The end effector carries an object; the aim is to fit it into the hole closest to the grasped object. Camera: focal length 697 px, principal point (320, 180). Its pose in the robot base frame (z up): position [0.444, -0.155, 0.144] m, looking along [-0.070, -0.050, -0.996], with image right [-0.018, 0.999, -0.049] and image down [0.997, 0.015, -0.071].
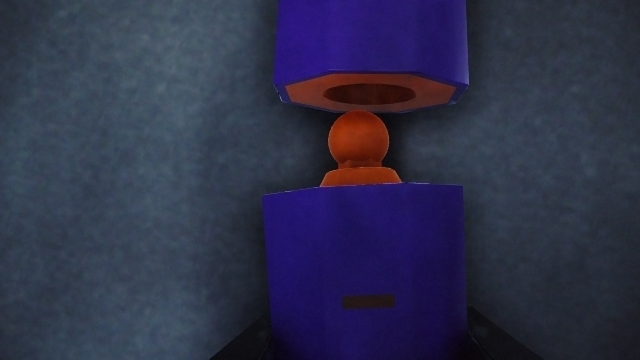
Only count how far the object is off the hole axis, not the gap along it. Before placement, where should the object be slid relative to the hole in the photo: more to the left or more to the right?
It should be slid more to the right.
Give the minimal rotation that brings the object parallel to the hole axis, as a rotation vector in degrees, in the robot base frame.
[0, 0, -4]
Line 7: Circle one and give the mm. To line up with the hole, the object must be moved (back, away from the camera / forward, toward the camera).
Back, away from the camera, 2 mm
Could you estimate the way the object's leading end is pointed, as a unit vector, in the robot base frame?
[-1.00, -0.07, -0.03]
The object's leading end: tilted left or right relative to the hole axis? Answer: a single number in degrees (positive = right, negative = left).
-3.7
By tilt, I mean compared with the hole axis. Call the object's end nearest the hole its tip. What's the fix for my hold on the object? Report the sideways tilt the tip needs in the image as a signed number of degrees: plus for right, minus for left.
3.7°
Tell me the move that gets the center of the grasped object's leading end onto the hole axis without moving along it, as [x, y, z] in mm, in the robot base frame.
[0.0, 2.3, -1.5]
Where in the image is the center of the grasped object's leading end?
(357, 110)
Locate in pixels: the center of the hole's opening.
(369, 94)
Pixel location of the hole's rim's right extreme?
(415, 94)
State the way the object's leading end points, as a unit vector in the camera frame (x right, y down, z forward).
[-0.05, -0.99, 0.10]
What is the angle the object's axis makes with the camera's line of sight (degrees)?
78.8 degrees
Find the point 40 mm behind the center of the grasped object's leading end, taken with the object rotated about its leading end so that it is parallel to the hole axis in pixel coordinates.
(353, 335)
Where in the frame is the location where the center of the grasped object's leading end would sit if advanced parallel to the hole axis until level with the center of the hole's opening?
(357, 92)
